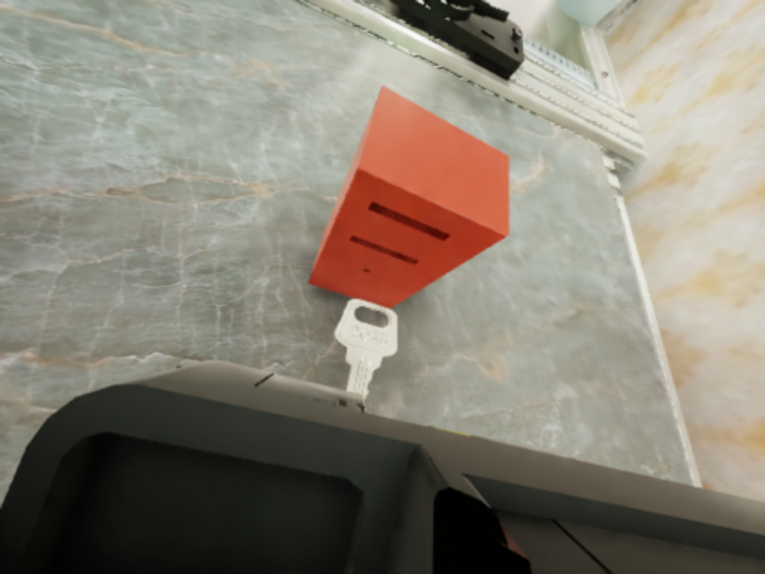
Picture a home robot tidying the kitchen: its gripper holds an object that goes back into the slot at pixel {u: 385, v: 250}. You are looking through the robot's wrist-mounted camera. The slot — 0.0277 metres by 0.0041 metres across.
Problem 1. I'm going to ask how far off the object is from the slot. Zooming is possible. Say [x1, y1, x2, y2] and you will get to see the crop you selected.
[210, 220, 460, 470]
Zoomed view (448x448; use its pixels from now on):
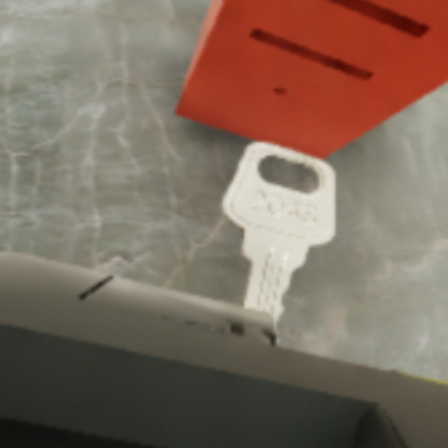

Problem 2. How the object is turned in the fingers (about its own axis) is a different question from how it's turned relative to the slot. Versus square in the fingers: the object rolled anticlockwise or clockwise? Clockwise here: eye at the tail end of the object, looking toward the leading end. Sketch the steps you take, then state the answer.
Across its leading end, its midline runs from [251, 138] to [333, 164]
Square in the fingers, that would run from [250, 141] to [336, 162]
So it's rolled about 12° clockwise
Final answer: clockwise

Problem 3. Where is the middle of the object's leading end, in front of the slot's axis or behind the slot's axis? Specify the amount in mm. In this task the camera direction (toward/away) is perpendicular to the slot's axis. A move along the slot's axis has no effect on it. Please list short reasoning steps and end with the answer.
Leading end at [293, 151], slot at [312, 55]
Gap along the axis ≈ 17.2 mm
Pushed straight in, it lands at [307, 84]
Its miss has a component of 29.2 px away from the viewer
Scale that way ≈ 2.18 px/mm
Offset = 29.2 / 2.18 = 13.4 mm
Final answer: behind, 13.4 mm

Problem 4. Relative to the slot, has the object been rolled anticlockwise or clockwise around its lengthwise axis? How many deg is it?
clockwise, 1°

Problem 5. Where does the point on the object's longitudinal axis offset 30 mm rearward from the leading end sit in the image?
[264, 291]

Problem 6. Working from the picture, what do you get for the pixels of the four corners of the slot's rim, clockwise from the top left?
[254, 27], [374, 73], [365, 80], [248, 36]

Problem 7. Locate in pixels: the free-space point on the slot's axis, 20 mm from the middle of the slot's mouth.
[294, 142]

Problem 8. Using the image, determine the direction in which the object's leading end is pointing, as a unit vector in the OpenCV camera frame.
[0.18, -0.90, 0.40]

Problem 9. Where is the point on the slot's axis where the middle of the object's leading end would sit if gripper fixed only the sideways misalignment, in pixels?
[297, 129]

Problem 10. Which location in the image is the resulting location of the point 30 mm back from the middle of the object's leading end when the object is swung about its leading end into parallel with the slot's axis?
[264, 291]
